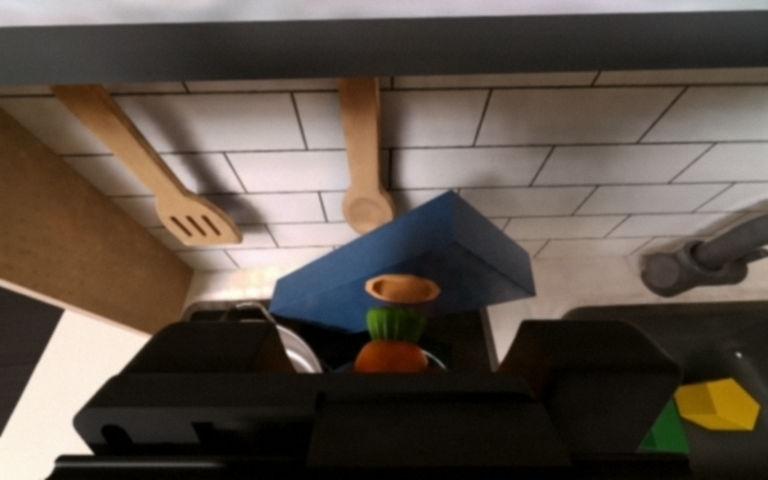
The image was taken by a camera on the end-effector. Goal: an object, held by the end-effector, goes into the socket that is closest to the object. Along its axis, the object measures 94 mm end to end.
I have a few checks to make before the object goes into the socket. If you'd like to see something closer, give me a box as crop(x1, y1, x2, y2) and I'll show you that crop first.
crop(310, 250, 490, 430)
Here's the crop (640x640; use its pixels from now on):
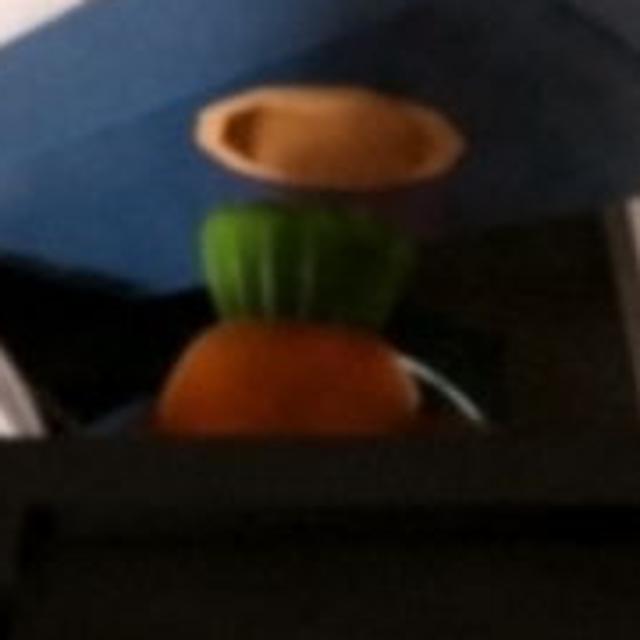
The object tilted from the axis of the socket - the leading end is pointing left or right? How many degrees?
right, 1 deg
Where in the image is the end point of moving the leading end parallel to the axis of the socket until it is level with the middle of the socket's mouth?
(313, 138)
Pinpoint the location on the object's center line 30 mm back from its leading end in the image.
(292, 420)
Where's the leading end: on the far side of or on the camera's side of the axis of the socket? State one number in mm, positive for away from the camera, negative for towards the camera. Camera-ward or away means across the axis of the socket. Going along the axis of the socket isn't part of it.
-1.4
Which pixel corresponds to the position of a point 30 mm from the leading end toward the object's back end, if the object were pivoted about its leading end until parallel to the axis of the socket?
(295, 418)
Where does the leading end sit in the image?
(309, 203)
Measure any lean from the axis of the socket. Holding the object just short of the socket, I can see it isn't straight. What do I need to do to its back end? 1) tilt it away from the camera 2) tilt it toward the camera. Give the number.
2
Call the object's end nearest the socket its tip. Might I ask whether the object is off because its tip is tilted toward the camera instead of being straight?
Yes
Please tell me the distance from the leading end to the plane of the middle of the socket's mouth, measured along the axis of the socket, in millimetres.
10.3 mm
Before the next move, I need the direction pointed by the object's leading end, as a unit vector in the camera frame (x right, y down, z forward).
[0.09, -0.90, 0.43]
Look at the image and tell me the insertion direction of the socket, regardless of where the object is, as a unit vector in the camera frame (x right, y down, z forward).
[0.08, -0.86, 0.51]
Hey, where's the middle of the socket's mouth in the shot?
(327, 142)
